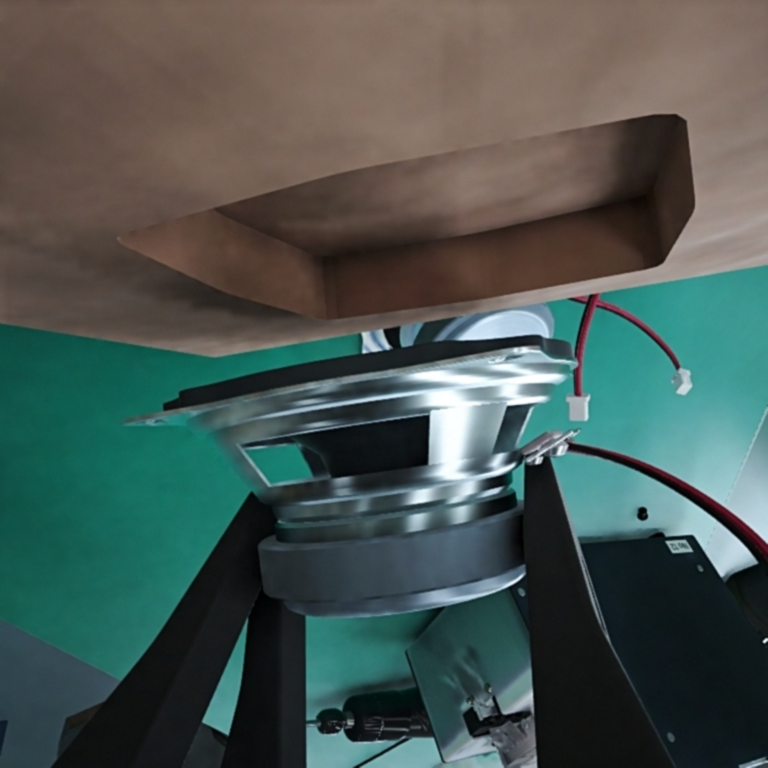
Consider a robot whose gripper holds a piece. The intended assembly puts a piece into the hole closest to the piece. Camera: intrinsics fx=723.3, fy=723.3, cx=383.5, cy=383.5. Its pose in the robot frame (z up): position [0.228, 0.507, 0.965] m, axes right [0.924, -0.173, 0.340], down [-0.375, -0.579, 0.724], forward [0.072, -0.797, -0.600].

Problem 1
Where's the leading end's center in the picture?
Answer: [376, 378]
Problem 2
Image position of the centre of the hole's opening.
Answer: [436, 255]
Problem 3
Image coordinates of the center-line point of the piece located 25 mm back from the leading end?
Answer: [397, 524]
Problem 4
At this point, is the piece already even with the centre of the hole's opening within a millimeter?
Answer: no
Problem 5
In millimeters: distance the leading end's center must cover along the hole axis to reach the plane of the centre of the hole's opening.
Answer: 15.2 mm
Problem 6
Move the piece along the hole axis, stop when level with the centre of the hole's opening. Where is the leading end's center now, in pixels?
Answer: [368, 292]
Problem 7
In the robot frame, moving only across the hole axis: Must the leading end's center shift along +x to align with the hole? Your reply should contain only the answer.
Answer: yes
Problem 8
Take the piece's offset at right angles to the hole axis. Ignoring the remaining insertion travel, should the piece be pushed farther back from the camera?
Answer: No.
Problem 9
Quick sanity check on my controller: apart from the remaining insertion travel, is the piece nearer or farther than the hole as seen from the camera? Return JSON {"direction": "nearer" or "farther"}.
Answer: {"direction": "farther"}
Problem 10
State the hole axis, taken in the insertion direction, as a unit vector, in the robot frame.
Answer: [0.30, 0.50, -0.81]
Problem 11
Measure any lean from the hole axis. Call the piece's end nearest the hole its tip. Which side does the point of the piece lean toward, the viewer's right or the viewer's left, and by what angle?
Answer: The viewer's left, 3°
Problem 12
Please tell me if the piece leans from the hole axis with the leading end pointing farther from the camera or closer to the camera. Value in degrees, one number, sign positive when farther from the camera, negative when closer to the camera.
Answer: -1
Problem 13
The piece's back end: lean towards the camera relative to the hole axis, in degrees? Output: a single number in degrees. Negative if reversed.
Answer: -1
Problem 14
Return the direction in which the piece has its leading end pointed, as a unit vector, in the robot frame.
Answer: [0.24, 0.52, -0.82]
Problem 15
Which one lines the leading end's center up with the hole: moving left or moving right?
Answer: right
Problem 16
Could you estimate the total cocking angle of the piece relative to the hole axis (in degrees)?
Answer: 3
